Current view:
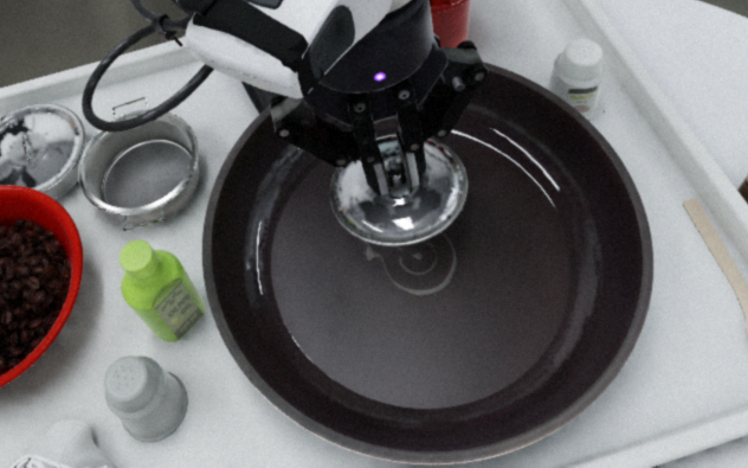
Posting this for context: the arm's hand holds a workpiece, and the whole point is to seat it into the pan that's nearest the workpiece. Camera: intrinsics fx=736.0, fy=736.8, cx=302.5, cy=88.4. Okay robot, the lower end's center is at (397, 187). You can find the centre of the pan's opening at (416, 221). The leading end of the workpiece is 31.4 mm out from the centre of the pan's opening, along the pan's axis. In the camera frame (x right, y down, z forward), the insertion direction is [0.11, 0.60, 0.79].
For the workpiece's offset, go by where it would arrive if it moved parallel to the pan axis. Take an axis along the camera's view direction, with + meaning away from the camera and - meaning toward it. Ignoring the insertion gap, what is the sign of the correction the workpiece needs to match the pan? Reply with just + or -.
-
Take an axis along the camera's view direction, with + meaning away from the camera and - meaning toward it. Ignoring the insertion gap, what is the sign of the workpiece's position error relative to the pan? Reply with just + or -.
+
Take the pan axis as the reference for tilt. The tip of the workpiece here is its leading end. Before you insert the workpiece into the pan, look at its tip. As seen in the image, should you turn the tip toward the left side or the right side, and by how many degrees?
The left side, 6.9 degrees
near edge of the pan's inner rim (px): (419, 452)
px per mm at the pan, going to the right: 1.4
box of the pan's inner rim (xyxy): [212, 58, 641, 451]
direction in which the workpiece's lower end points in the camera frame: [0.22, 0.69, 0.69]
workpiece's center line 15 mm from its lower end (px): (394, 174)
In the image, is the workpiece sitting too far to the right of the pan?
No
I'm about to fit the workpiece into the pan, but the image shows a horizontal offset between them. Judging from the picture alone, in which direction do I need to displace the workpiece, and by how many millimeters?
Right, 12.6 mm.
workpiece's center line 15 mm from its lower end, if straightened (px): (397, 176)
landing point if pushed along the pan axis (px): (398, 209)
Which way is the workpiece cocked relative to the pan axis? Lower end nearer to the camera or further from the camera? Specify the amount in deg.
6.6° nearer
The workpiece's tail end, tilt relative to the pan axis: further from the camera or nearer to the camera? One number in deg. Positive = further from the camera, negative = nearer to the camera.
6.6
